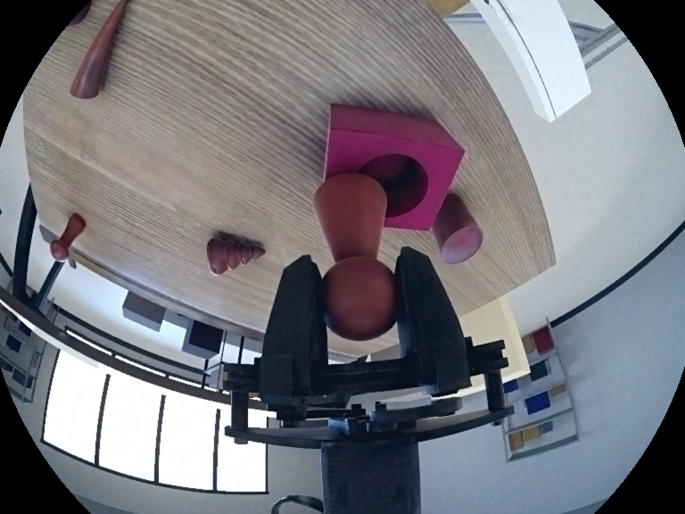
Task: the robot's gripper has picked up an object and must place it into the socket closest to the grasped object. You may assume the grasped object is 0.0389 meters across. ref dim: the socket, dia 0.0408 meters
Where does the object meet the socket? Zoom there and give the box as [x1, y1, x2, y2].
[230, 140, 540, 450]
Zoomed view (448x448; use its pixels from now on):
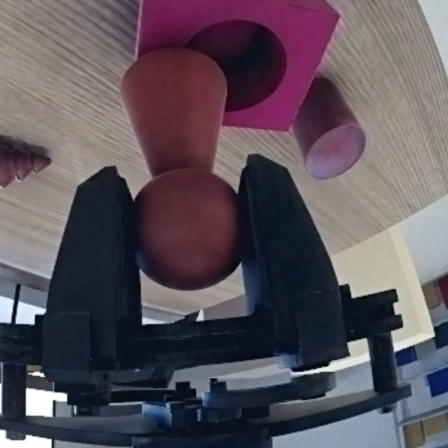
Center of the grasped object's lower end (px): [173, 91]
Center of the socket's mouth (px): [232, 69]
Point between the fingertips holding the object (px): [183, 182]
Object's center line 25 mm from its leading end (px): [178, 141]
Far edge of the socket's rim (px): [237, 110]
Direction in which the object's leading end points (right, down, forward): [-0.04, -0.78, 0.63]
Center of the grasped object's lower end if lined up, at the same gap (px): [234, 73]
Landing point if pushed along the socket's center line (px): [173, 87]
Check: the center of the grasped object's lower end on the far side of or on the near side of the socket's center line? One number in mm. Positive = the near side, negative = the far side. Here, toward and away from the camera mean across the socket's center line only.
-2.7
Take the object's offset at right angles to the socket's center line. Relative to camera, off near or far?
Far
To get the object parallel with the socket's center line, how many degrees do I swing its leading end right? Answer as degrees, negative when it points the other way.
0
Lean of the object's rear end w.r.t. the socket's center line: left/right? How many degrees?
0°
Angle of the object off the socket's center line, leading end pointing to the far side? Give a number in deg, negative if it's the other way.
-1
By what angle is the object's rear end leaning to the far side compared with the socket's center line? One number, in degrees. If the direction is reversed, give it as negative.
+1
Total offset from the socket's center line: 22.8 mm
